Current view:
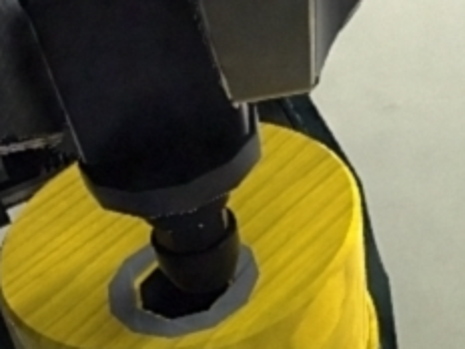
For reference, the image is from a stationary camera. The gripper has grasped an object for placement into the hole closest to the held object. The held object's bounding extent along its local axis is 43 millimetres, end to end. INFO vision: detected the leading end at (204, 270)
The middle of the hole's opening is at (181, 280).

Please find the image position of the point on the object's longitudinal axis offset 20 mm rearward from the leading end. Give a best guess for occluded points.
(171, 154)
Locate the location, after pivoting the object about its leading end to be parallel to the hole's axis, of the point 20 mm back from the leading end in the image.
(172, 152)
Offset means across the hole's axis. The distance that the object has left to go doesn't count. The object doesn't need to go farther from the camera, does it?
Yes, it does.
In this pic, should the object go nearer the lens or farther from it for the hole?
Farther
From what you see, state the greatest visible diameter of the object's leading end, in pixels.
73 px
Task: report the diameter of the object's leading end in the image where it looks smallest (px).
48 px
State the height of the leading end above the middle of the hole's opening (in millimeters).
1.3 mm
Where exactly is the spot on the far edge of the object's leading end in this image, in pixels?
(197, 247)
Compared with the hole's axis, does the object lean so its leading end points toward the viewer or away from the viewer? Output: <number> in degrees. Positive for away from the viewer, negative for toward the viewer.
1
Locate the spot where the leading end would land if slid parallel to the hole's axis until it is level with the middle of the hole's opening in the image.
(206, 276)
